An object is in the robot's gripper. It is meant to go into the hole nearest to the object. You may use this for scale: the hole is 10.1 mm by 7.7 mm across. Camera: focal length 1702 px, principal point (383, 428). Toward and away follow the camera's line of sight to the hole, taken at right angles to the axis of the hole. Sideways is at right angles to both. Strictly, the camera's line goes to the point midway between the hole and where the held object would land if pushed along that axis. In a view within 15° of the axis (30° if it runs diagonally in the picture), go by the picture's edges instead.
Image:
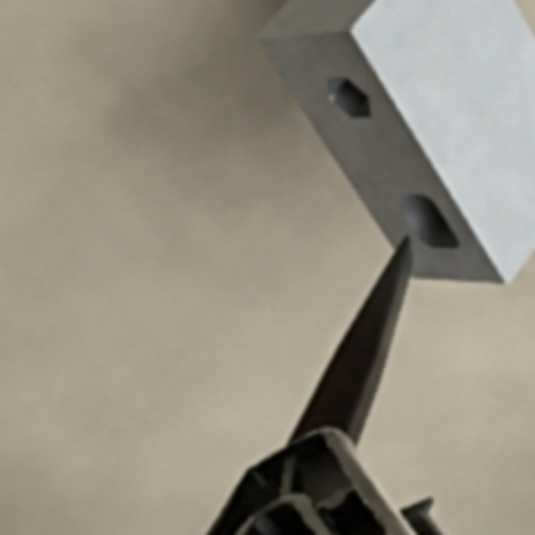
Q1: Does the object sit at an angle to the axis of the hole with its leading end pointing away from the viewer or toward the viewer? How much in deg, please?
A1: Away, 13.2°
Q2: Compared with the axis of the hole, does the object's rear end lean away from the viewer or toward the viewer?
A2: Toward
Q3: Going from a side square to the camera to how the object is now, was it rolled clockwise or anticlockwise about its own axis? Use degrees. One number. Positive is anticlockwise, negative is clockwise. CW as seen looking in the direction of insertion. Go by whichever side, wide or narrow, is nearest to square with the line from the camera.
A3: 23.0
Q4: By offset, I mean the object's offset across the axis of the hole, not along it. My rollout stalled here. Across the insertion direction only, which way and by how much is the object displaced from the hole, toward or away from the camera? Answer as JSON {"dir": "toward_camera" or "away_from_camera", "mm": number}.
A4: {"dir": "away_from_camera", "mm": 2.8}
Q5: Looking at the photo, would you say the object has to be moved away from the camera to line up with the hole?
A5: No
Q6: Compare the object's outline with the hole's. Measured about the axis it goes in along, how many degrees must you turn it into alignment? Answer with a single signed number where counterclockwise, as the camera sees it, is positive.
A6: +24.2 degrees
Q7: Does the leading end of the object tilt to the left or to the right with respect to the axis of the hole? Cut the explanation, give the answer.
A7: Left
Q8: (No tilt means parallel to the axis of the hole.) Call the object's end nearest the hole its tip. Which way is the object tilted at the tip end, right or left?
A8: Left
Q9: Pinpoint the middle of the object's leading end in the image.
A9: (409, 249)
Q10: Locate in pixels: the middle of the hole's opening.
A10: (427, 221)
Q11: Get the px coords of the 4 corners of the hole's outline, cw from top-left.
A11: (390, 193), (429, 194), (464, 249), (424, 247)
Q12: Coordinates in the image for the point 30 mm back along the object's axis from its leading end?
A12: (339, 409)
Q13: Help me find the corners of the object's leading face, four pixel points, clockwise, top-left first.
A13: (403, 234), (411, 235), (415, 263), (407, 262)
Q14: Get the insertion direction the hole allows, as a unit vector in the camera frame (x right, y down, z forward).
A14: [0.55, -0.73, 0.41]
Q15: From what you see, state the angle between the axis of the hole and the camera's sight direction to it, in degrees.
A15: 59.4°
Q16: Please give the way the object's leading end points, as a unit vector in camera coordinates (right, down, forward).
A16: [0.31, -0.75, 0.59]
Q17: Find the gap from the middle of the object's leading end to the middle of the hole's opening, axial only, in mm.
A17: 3.6 mm
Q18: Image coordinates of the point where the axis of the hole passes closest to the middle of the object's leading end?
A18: (413, 239)
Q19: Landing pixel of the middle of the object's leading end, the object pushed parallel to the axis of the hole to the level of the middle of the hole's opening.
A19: (423, 231)
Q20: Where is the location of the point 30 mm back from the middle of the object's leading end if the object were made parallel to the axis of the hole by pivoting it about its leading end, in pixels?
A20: (286, 406)
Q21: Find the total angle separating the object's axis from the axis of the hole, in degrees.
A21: 16.9°
